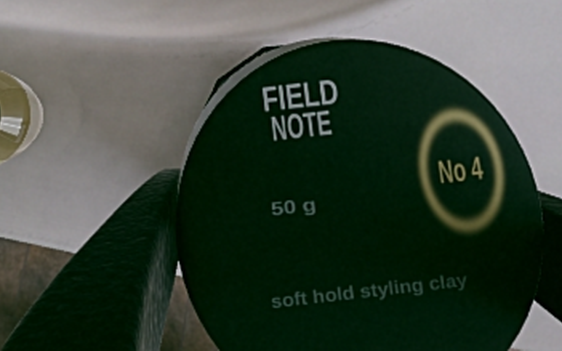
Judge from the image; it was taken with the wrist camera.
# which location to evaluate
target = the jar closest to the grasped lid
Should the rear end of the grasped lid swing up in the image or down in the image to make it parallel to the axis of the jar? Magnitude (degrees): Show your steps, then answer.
Leading end at (335, 196)
10 mm back along its center line: (347, 210)
If it were straight, that would be at (341, 203)
The difference has a component of 6.9 px down in the image
At about 5.03 px/mm, that's 6.9 / 5.03 = 1.4 mm
Its rear end leans asin(1.4 / 10) = 8° that way, so its leading end points up in the image
So: 8° up
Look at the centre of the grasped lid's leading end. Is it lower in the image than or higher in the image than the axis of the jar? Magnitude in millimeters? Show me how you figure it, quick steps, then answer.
Leading end at (335, 196), jar at (304, 156)
Gap along the axis ≈ 29.7 mm
Pushed straight on, it lands at (322, 179)
Its miss has a component of 23.2 px down in the image
Scale that way ≈ 3.71 px/mm
Offset = 23.2 / 3.71 = 6.3 mm
So: 6.3 mm lower
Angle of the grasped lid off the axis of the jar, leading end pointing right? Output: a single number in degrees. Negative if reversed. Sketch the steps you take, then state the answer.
Leading end at (335, 196)
10 mm back along its center line: (347, 210)
If it were straight, that would be at (341, 203)
The difference has a component of 5.9 px right
At about 4.78 px/mm, that's 5.9 / 4.78 = 1.2 mm
Its rear end leans asin(1.2 / 10) = 7° that way, so its leading end points left
So: -7
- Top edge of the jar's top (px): (299, 41)
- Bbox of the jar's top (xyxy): [193, 41, 423, 281]
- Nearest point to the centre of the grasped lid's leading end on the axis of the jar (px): (312, 167)
